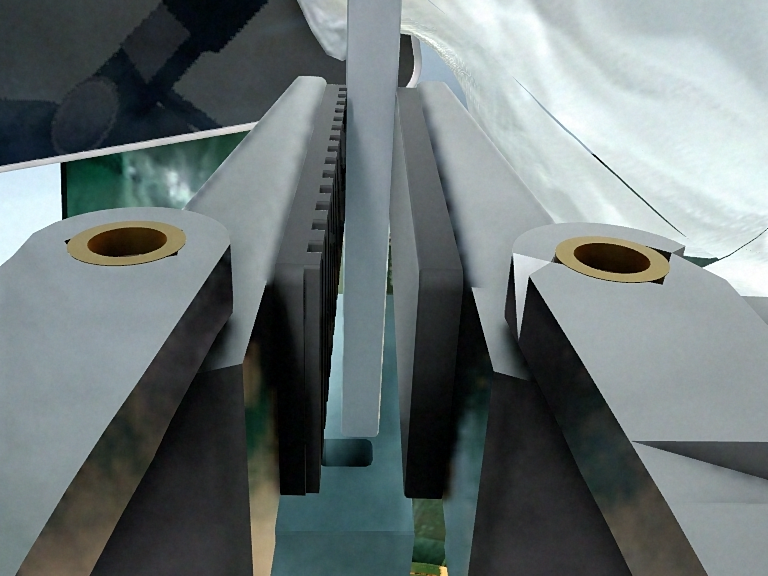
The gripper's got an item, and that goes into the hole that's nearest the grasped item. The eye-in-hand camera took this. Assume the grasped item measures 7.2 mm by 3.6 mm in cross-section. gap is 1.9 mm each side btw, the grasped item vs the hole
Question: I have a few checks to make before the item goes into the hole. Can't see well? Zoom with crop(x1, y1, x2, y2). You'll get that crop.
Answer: crop(250, 300, 470, 520)
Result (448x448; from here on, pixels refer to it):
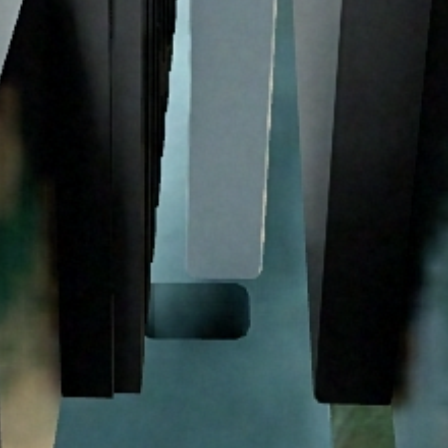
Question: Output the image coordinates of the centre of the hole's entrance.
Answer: (194, 310)
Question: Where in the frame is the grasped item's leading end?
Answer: (223, 268)
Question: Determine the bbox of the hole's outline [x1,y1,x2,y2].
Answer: [137, 282, 250, 339]
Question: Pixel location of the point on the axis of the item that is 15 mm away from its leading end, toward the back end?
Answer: (227, 146)
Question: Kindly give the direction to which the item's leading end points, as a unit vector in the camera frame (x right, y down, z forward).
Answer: [-0.04, 0.83, 0.56]
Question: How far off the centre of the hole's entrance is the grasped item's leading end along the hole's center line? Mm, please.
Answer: 8.1 mm
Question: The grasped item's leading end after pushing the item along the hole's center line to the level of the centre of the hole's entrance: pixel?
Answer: (221, 327)
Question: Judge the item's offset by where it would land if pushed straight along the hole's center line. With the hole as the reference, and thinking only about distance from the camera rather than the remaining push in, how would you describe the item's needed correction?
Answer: Further from the camera
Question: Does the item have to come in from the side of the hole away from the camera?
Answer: No
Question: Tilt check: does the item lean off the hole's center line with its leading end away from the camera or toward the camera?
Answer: Toward
